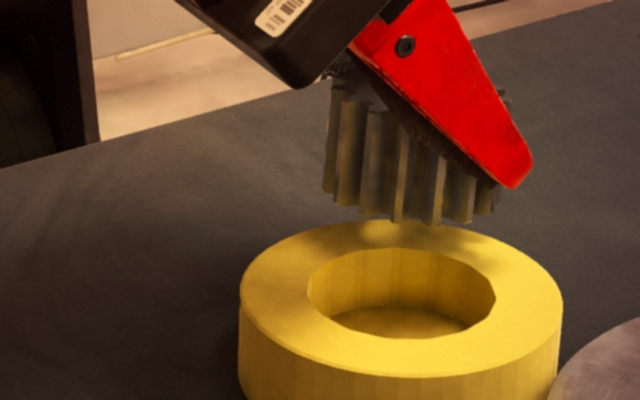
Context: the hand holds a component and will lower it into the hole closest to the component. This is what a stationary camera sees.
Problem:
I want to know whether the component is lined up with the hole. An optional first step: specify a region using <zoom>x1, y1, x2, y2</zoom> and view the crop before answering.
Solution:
<zoom>240, 70, 570, 400</zoom>
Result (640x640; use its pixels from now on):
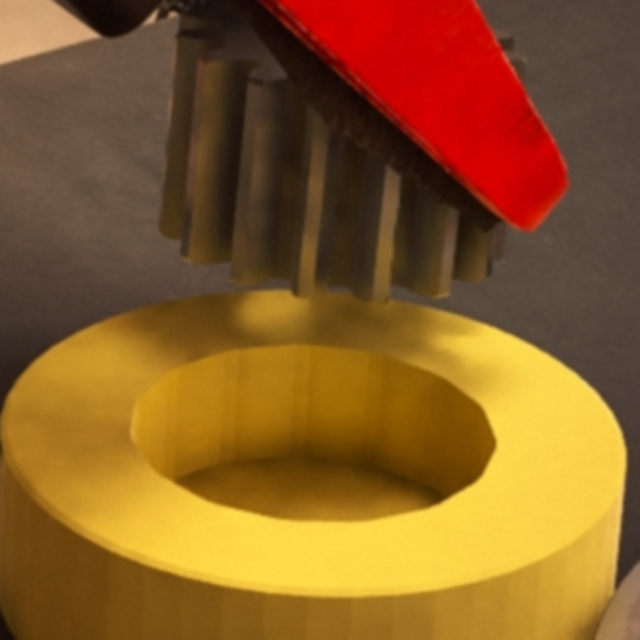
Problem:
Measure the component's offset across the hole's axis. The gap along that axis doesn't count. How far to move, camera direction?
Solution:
28.9 mm toward the camera.
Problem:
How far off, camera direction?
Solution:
28.9 mm too far from the camera.
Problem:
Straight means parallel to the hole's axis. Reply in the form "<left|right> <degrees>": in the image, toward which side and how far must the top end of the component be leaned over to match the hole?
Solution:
left 2
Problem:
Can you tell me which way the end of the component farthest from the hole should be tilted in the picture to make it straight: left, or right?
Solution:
Left
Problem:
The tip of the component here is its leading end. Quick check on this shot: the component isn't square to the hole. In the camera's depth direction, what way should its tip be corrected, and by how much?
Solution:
Away from the camera, 5°
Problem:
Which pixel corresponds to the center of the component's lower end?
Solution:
(330, 239)
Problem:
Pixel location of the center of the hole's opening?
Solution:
(313, 430)
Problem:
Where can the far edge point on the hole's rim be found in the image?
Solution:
(318, 345)
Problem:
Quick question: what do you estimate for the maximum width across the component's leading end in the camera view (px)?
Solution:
345 px
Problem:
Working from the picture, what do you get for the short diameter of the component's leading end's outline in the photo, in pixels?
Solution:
123 px
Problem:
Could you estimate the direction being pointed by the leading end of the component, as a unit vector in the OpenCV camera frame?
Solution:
[-0.08, 0.93, 0.36]
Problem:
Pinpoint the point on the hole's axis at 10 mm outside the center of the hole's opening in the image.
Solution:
(317, 355)
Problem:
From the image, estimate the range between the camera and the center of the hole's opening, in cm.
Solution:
54.6 cm
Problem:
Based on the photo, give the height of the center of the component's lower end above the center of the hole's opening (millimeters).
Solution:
10.9 mm
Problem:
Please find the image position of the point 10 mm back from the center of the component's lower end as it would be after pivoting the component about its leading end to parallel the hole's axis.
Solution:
(334, 165)
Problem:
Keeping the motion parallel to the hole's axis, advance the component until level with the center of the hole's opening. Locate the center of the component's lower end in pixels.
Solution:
(325, 318)
